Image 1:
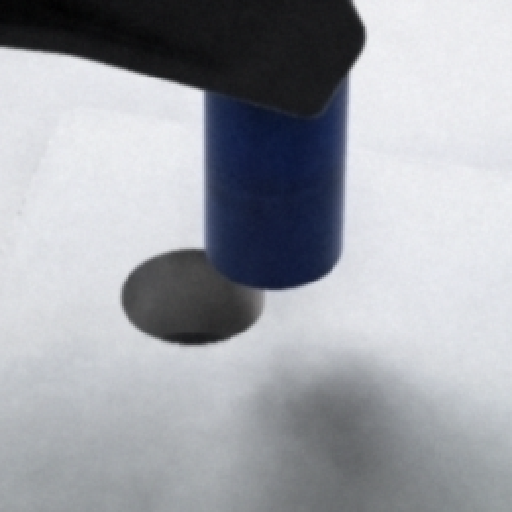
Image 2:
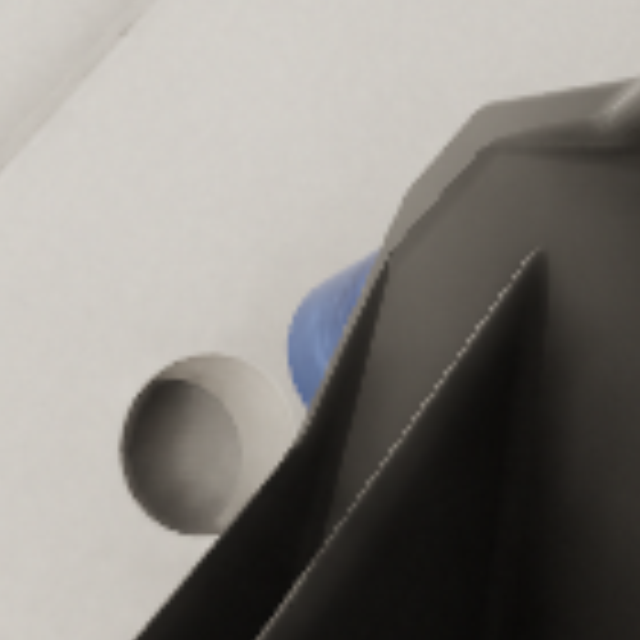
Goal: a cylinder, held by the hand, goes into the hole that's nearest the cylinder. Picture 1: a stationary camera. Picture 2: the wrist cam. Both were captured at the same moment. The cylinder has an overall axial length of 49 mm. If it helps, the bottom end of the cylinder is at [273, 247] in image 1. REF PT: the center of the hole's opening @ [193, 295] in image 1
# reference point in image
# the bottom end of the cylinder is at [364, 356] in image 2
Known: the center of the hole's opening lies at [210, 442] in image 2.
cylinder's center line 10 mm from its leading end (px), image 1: [275, 178]
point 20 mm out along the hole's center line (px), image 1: [192, 164]
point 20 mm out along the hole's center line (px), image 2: [288, 414]
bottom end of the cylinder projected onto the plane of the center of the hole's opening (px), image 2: [308, 379]
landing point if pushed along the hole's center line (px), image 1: [272, 336]
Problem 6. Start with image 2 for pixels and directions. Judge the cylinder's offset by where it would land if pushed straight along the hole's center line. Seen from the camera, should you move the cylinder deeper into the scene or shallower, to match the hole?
Shallower
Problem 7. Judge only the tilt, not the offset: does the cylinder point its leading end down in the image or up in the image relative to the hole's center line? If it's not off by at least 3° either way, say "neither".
neither
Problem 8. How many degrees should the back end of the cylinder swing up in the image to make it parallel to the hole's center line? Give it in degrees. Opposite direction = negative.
-1
